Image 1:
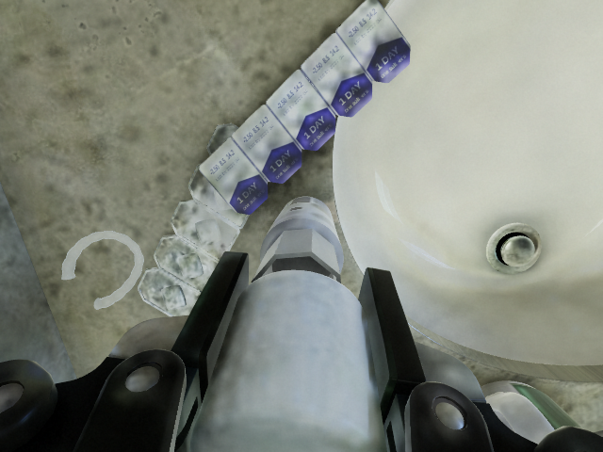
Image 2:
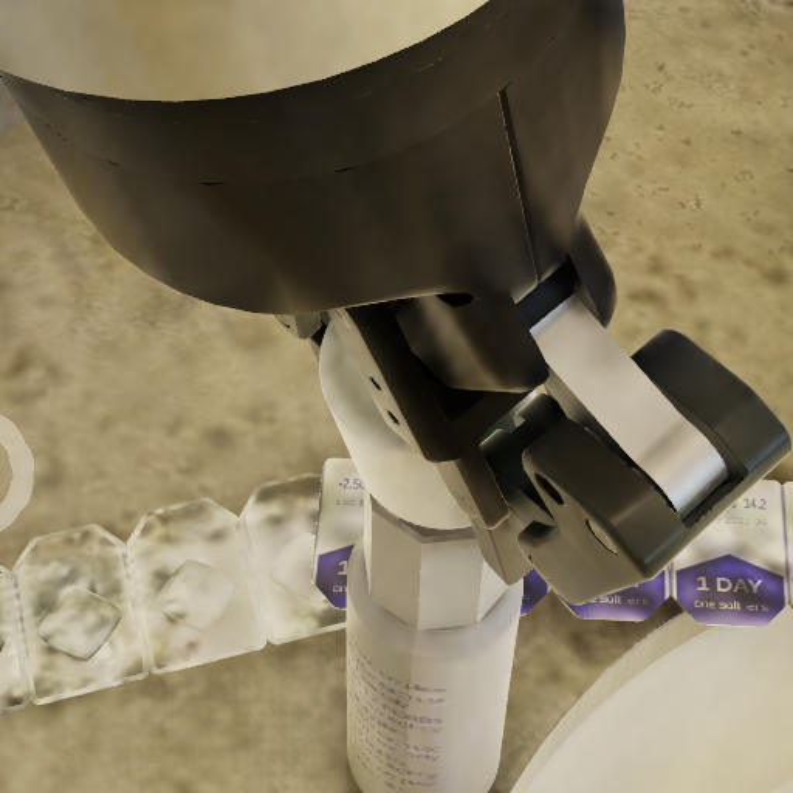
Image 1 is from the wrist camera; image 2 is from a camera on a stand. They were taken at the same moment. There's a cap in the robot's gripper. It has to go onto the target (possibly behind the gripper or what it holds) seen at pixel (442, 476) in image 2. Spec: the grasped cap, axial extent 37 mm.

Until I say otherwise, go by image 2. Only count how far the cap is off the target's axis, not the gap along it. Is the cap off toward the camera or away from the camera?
toward the camera
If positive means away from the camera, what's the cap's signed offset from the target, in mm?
-1.4 mm
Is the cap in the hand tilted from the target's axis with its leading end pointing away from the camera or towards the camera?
Away
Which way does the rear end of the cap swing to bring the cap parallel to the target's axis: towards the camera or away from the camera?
Away
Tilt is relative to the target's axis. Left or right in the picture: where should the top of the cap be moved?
Right
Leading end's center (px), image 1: (300, 318)
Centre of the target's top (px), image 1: (297, 295)
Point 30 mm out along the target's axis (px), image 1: (289, 354)
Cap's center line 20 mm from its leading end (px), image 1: (292, 385)
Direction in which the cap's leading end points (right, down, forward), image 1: [0.08, -0.45, 0.89]
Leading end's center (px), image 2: (450, 442)
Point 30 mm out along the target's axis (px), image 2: (449, 381)
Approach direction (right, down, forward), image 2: [-0.02, 0.58, 0.81]
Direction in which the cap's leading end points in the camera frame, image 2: [0.18, 0.43, 0.88]
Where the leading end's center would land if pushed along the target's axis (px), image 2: (447, 483)
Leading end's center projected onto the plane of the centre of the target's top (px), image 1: (302, 297)
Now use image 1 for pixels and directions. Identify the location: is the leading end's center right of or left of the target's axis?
Right
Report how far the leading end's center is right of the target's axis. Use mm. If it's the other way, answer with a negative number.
+1.6
